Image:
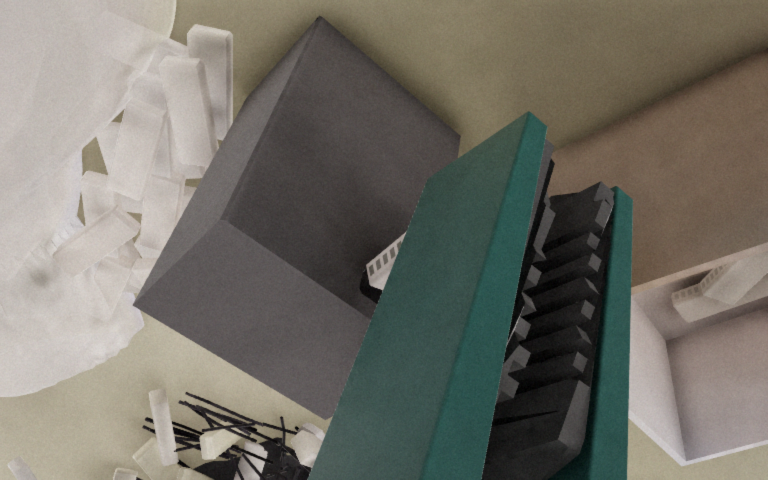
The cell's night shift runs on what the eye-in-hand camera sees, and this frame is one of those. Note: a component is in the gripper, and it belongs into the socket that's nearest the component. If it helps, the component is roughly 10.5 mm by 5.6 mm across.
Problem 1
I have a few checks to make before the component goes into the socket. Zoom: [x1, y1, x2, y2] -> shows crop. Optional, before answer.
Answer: [290, 250, 400, 360]
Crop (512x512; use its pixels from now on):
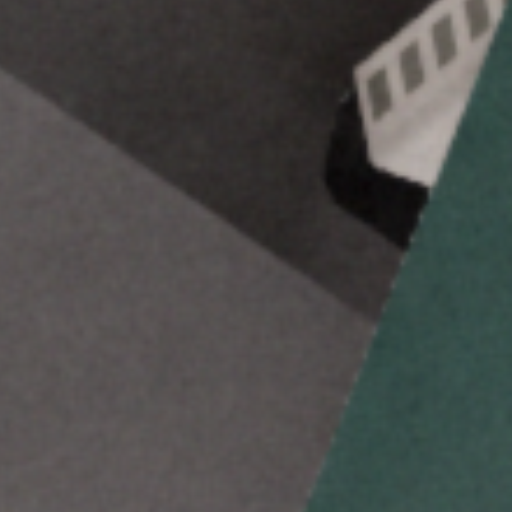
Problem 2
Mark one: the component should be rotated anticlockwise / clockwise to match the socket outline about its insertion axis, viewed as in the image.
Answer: clockwise
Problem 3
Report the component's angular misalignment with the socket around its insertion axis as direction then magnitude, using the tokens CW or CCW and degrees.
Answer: CCW 19
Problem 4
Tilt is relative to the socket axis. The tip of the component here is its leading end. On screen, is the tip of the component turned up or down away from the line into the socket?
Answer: down
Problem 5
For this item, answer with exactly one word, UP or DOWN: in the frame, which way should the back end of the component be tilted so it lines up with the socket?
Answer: DOWN
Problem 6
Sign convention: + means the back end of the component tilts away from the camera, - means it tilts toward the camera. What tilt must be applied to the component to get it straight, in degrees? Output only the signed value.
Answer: -5
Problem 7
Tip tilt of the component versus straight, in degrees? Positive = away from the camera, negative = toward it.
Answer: -5°
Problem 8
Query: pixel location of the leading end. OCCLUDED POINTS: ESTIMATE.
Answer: (443, 153)
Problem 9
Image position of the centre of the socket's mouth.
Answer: (435, 205)
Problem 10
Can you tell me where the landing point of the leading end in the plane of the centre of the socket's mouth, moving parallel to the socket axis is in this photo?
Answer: (420, 169)
